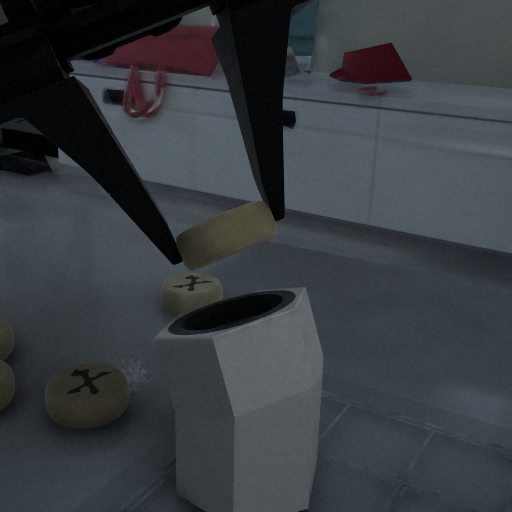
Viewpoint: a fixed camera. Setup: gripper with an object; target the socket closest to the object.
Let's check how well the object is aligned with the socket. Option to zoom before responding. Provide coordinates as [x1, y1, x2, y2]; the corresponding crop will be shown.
[160, 170, 380, 390]
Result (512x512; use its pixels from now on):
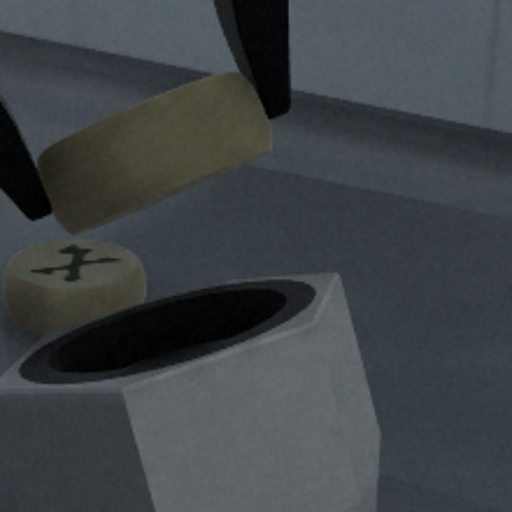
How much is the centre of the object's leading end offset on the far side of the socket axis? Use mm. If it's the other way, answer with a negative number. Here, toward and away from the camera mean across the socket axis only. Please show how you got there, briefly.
Leading end at (172, 193), socket at (167, 328)
Gap along the axis ≈ 19.8 mm
Pushed straight in, it lands at (205, 314)
Its miss has a component of 3.9 px further from the camera
Scale that way ≈ 1.39 px/mm
Offset = 3.9 / 1.39 = 2.8 mm
Final answer: 2.8
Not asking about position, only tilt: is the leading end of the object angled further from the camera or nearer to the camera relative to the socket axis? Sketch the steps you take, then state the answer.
If it were straight, the object would be seen about 82° from end-on
It's seen about 92° from end-on
Its tail end leans 92 - 82 = 10° further from the camera, so its leading end points nearer to the camera
Final answer: nearer
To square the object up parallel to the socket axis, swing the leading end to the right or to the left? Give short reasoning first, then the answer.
Leading end at (172, 193)
10 mm back along its center line: (146, 134)
If it were straight, that would be at (155, 131)
The difference has a component of 9.0 px to the left
At about 6.48 px/mm, that's 9.0 / 6.48 = 1.4 mm
Its tail end leans asin(1.4 / 10) = 8° that way, so its leading end points to the right
Final answer: left
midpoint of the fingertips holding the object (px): (153, 167)
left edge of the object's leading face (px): (67, 238)
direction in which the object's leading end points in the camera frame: [0.40, 0.92, -0.02]
